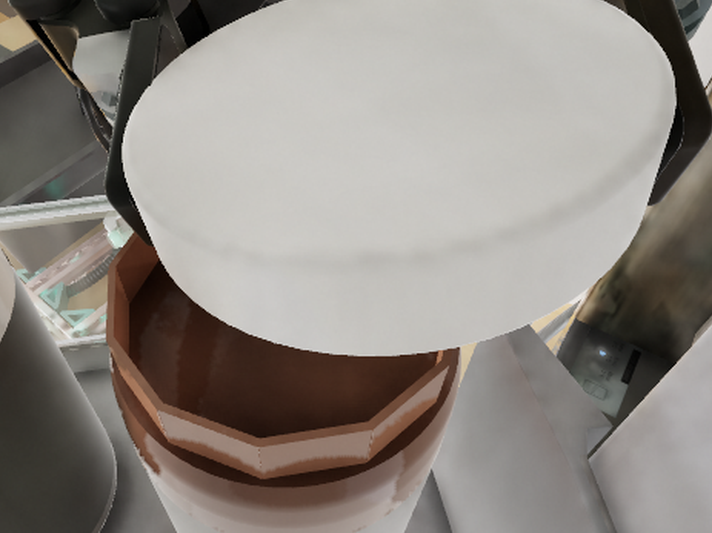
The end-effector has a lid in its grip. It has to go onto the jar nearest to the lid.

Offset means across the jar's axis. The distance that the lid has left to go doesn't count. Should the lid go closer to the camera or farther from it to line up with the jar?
Closer
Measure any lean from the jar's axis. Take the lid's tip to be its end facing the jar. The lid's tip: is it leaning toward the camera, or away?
toward
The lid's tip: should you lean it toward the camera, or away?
away
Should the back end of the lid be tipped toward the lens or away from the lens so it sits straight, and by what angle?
Toward the lens, 1.9°
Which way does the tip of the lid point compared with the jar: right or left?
Right
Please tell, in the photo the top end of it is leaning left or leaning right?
left
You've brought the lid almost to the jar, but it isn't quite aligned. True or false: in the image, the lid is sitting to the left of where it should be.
False
